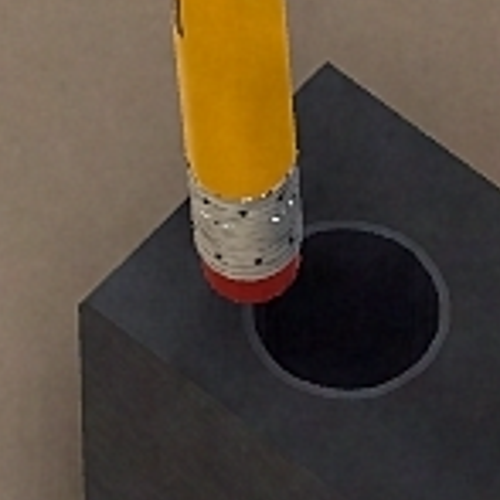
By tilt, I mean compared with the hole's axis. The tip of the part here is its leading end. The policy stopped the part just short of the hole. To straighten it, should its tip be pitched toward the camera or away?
Its tip should be pitched toward the camera.
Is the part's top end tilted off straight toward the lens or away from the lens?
Toward the lens, 4.8 degrees.
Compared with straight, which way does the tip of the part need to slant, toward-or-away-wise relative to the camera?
Toward the camera
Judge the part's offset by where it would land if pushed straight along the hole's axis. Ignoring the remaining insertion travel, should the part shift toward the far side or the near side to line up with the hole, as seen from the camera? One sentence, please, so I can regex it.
It should shift toward the near side.
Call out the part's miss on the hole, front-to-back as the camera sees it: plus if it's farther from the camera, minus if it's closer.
+1 mm
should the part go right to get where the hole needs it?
yes
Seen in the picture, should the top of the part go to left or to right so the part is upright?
right
